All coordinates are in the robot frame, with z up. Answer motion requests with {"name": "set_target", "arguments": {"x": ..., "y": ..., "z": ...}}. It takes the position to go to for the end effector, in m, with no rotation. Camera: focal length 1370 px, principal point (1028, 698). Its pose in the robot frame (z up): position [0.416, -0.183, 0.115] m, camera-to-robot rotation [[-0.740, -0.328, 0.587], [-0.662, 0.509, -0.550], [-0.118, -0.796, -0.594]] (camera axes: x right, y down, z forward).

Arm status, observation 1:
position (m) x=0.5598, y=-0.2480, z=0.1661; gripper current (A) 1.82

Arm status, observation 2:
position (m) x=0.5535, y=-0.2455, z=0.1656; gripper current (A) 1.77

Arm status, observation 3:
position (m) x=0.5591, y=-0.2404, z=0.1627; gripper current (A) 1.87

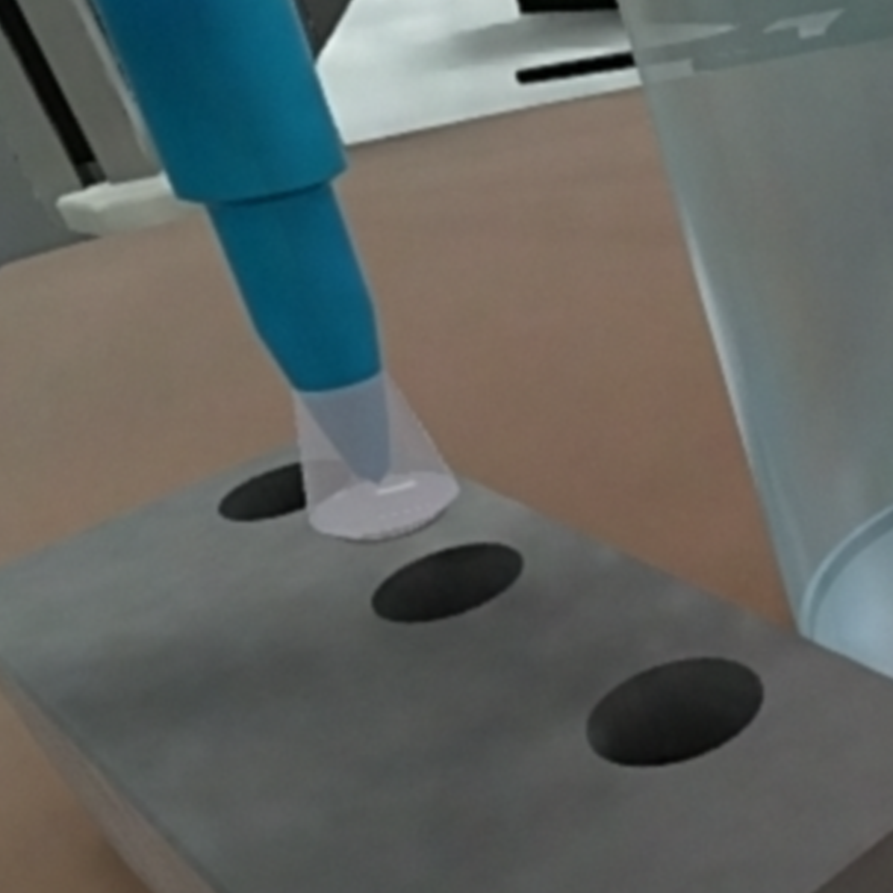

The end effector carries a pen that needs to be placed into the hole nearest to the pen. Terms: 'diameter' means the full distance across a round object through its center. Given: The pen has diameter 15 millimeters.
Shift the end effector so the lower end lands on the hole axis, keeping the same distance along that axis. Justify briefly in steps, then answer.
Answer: Now at x=0.5591, y=-0.2404, z=0.1627
Move by x=0.0029, y=-0.0039, z=0.0000
x: 0.5591 + 0.0029 = 0.5620
y: -0.2404 - 0.0039 = -0.2443
z: 0.1627 + 0.0000 = 0.1627
Answer: {"name": "set_target", "arguments": {"x": 0.5620, "y": -0.2443, "z": 0.1627}}
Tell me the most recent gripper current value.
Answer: 1.87 A
